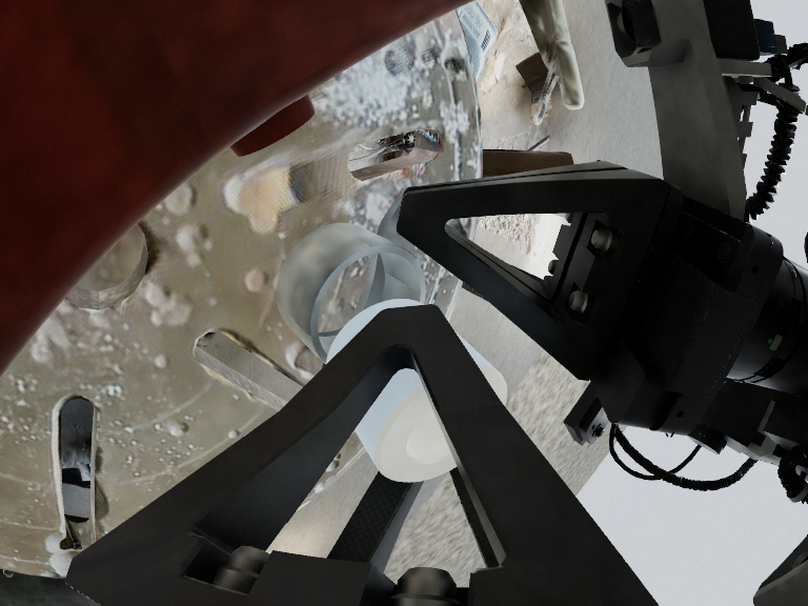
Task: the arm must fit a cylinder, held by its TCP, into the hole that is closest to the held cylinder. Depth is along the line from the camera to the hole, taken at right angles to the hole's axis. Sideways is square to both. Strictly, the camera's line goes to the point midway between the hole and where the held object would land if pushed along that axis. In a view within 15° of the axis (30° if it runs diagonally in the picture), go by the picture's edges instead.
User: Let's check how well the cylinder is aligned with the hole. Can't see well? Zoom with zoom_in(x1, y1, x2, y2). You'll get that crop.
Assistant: zoom_in(250, 190, 510, 450)
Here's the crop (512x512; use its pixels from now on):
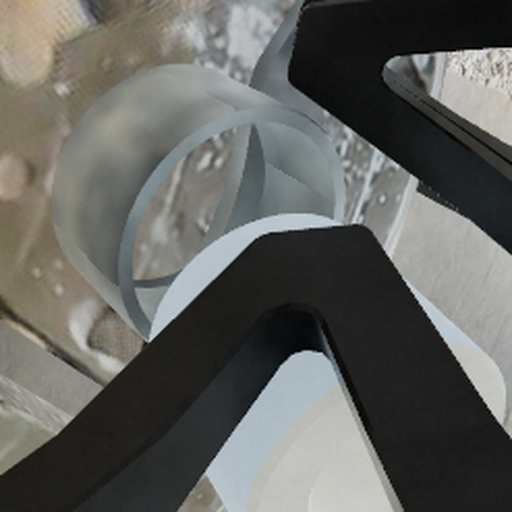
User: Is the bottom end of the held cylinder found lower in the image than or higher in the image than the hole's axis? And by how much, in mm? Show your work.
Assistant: Leading end at (263, 320), hole at (240, 239)
Gap along the axis ≈ 9.6 mm
Pushed straight in, it lands at (225, 288)
Its miss has a component of 49.0 px toward the bottom of the picture
Scale that way ≈ 6.93 px/mm
Offset = 49.0 / 6.93 = 7.1 mm
Answer: lower, 7.1 mm
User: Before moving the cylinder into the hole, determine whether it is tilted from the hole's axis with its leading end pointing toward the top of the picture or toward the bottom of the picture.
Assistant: up
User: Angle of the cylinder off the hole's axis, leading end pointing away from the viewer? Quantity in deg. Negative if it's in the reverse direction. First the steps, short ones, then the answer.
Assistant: If it were straight, the cylinder would be seen about 49° from end-on
It's seen about 44° from end-on
Its tail end leans 49 - 44 = 5° toward the viewer, so its leading end points away from the viewer
Answer: 5
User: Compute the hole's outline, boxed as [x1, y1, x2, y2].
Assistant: [132, 122, 335, 345]
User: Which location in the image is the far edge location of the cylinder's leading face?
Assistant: (329, 369)
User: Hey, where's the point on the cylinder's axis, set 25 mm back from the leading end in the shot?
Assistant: (356, 435)
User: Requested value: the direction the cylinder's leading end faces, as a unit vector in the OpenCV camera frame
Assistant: [-0.47, -0.46, 0.76]
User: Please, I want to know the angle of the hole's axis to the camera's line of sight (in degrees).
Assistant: 44 degrees
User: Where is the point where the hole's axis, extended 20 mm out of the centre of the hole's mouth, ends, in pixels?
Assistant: (330, 303)
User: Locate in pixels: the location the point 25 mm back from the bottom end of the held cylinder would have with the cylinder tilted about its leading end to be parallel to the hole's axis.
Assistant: (386, 418)
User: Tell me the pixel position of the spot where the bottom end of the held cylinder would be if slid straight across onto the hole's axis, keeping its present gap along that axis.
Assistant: (281, 268)
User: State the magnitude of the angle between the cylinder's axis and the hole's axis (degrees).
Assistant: 10 degrees
